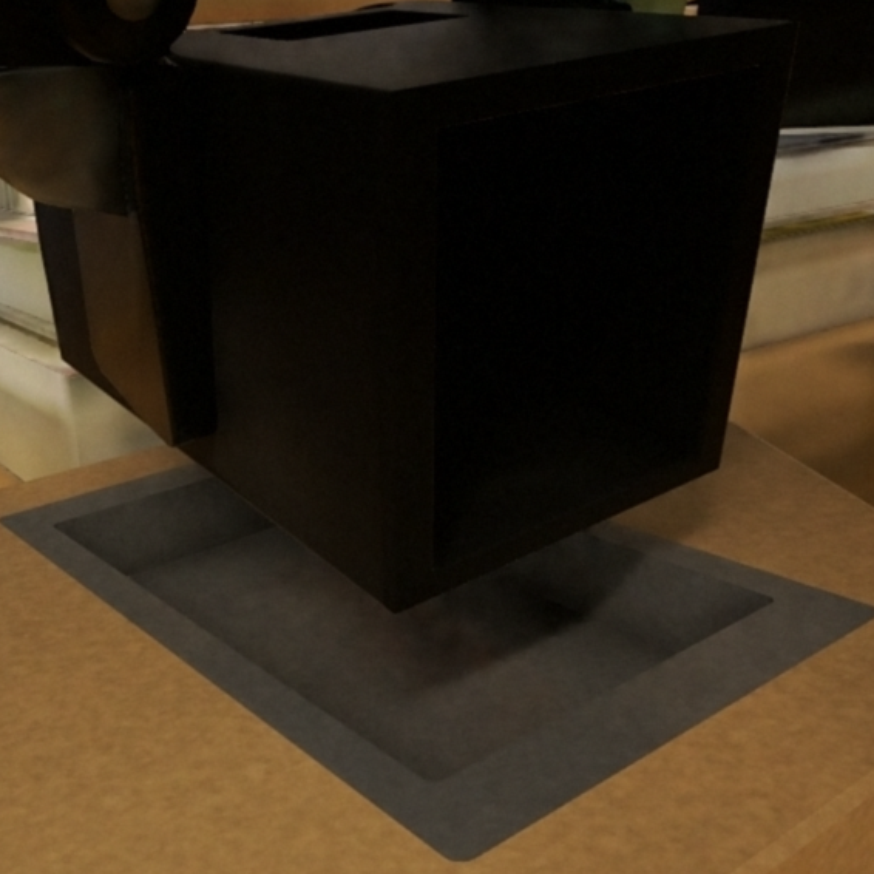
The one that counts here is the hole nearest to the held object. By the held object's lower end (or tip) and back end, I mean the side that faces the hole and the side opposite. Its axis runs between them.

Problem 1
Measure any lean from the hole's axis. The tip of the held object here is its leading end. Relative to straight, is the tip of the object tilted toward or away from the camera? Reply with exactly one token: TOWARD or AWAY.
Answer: AWAY

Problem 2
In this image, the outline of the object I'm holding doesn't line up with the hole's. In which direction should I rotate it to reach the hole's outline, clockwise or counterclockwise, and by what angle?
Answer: Counterclockwise, 3°.

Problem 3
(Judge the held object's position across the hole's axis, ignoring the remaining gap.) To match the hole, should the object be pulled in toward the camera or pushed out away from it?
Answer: Pulled in

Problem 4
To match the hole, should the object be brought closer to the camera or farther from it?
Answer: Closer
